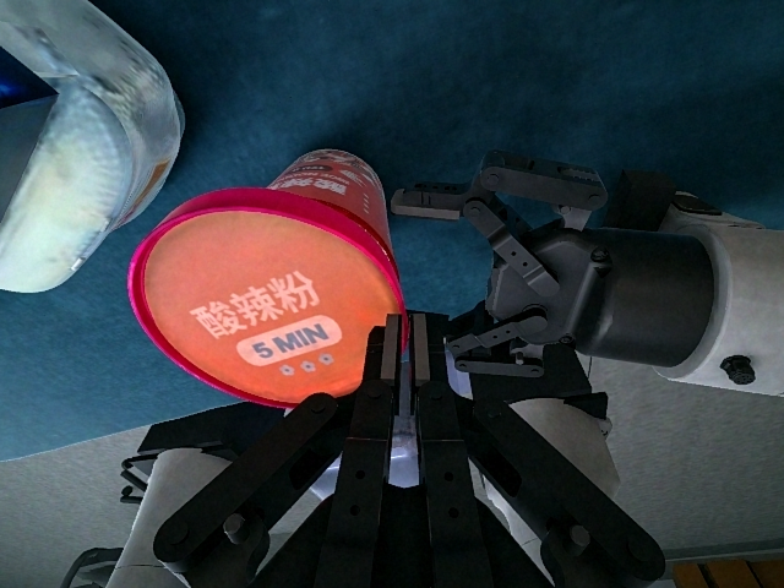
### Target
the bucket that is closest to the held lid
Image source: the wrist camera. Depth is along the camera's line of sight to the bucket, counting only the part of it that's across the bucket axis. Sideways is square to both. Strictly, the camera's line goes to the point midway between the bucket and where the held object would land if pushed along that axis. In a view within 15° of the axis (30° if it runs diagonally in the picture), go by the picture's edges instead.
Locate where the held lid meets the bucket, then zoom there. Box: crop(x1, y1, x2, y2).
crop(80, 20, 560, 500)
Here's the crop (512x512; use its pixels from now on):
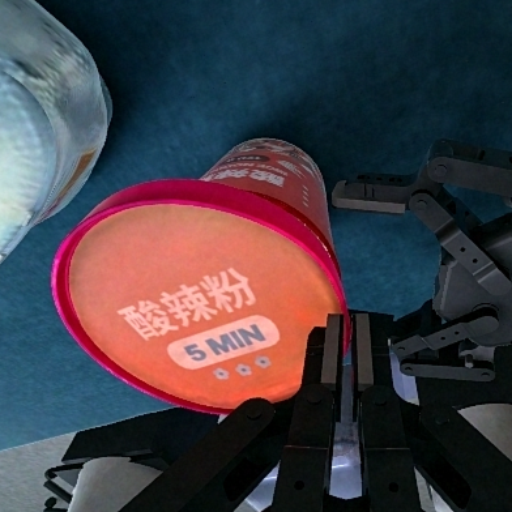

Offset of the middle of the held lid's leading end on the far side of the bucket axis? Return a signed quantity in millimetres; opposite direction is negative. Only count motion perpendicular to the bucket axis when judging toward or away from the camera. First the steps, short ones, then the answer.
Leading end at (214, 309), bucket at (241, 287)
Gap along the axis ≈ 40.2 mm
Pushed straight on, it lands at (233, 258)
Its miss has a component of 24.9 px to the near side
Scale that way ≈ 1.46 px/mm
Offset = 24.9 / 1.46 = 17.1 mm
Final answer: -17.1

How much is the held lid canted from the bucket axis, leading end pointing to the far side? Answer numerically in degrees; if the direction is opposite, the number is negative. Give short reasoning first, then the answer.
Leading end at (214, 309)
10 mm back along its center line: (208, 324)
If it were straight, that would be at (208, 325)
The difference has a component of 0.2 px to the near side
At about 1.64 px/mm, that's 0.2 / 1.64 = 0.1 mm
Its rear end leans asin(0.1 / 10) = 1° that way, so its leading end points to the far side
Final answer: 1
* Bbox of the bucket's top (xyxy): [138, 192, 341, 356]
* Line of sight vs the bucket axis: 40°
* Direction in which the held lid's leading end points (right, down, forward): [0.02, -0.62, 0.79]
